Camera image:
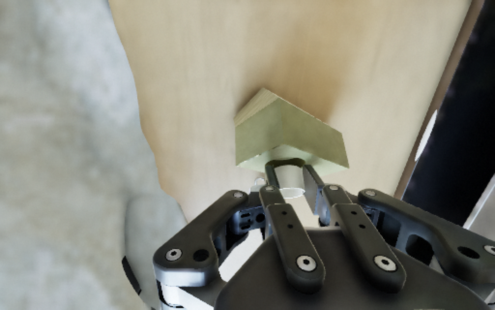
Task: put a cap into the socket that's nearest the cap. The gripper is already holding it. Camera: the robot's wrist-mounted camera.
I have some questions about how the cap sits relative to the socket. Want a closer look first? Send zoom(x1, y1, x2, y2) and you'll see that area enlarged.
zoom(220, 120, 320, 220)
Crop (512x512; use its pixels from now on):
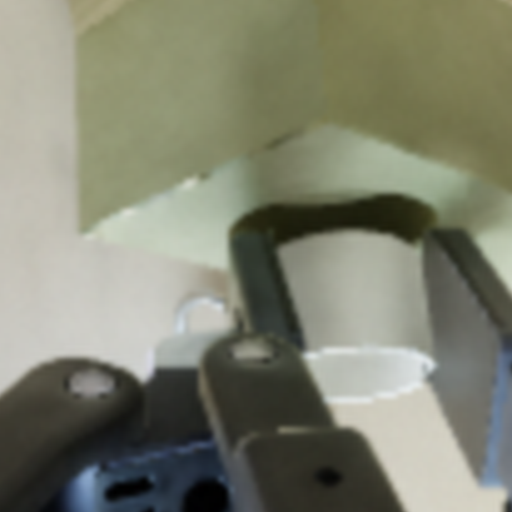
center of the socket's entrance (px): [331, 229]
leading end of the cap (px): [336, 263]
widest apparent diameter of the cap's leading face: 166 px
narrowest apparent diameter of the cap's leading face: 65 px
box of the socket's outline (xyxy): [227, 190, 437, 262]
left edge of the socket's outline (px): [228, 239]
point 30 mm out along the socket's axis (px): [352, 426]
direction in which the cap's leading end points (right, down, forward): [-0.02, -0.88, 0.48]
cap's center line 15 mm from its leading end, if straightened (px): [346, 357]
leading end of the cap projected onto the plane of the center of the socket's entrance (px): [334, 244]
